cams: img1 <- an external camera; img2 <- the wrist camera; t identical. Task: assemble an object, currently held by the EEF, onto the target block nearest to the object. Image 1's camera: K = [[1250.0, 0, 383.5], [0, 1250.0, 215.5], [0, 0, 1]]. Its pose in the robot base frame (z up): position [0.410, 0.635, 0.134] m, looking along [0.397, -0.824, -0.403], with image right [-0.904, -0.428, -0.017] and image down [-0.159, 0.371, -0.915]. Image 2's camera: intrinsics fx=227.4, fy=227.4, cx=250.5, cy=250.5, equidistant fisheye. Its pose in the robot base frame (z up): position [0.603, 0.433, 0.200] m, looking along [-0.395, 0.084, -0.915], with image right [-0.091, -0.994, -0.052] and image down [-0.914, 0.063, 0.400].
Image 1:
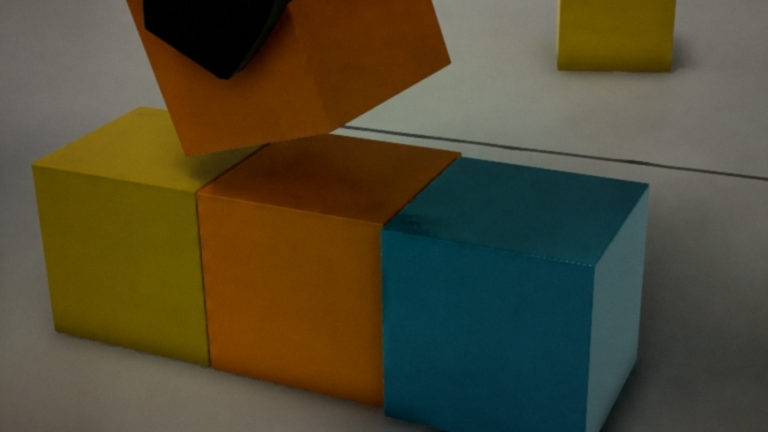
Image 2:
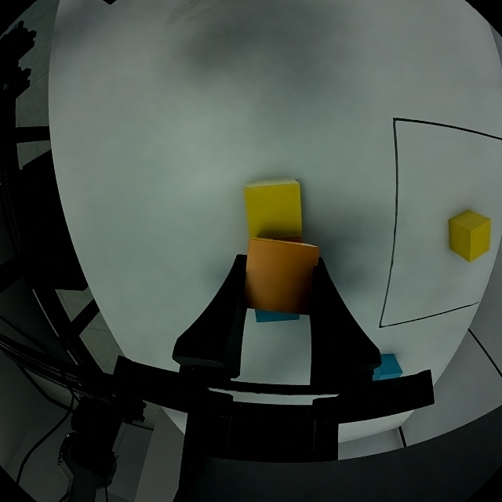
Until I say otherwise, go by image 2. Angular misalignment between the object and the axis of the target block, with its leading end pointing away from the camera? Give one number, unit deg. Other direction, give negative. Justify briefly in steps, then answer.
If it were straight, the object would be seen about 28° from end-on
It's seen about 9° from end-on
Its tail end leans 28 - 9 = 19° towards the camera, so its leading end points away from the camera
Final answer: 19
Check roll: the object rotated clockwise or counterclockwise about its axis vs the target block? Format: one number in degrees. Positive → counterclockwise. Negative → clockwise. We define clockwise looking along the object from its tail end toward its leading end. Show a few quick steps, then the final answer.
Across its leading end, its midline runs from [250, 264] to [304, 270]
Matched to the target block, that would run from [250, 269] to [304, 265]
So it's rolled about 12° clockwise
Final answer: -12
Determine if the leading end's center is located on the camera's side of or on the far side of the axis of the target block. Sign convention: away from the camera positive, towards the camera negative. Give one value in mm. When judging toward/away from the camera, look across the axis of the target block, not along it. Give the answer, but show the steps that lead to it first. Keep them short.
Image 2: leading end at [277, 267], target block at [277, 263]
Image 1: leading end at [319, 110], target block at [333, 171]
Let g be the gap along the axis, d the offset away from image 2's camera, and s the offset to the right in image 2
s ≈ -0.2 mm
In image 2 it looks 3.5 mm out along the axis: 0.45 g + 0.89 d = 3.5
In image 1 it looks 12.3 mm out along the axis: 0.93 g - 0.15 d + 0.34 s = 12.3
Solving: g = 12.9 mm, d = -2.6 mm
Final answer: -2.6
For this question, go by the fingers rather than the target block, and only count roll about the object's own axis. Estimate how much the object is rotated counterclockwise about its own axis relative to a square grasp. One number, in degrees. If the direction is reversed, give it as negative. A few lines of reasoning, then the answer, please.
Across its leading end, its midline runs from [250, 264] to [304, 270]
Square in the fingers, that would run from [250, 266] to [304, 268]
So it's rolled about 5° clockwise
Final answer: -5
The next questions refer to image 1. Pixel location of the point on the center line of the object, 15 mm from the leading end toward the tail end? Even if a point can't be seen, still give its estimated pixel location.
[294, 38]
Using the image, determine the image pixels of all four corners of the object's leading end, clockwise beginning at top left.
[184, 157], [309, 92], [452, 63], [331, 132]
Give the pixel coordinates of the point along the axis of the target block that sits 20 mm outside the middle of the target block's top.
[330, 76]
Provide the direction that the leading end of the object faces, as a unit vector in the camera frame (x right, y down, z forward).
[0.31, 0.92, 0.25]
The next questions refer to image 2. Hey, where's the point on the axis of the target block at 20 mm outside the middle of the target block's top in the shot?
[279, 275]
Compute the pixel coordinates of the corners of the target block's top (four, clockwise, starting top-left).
[249, 241], [302, 236], [303, 282], [254, 286]
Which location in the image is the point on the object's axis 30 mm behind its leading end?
[279, 275]
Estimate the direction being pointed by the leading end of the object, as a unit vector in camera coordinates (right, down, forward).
[0.08, -0.08, 0.99]
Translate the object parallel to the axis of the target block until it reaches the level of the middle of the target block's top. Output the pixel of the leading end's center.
[277, 260]
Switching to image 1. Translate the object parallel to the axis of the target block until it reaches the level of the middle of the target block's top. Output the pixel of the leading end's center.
[321, 170]
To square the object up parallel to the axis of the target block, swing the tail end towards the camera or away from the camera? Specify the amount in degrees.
Towards, 9°
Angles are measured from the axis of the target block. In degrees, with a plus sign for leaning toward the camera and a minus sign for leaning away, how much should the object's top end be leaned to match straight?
+9°
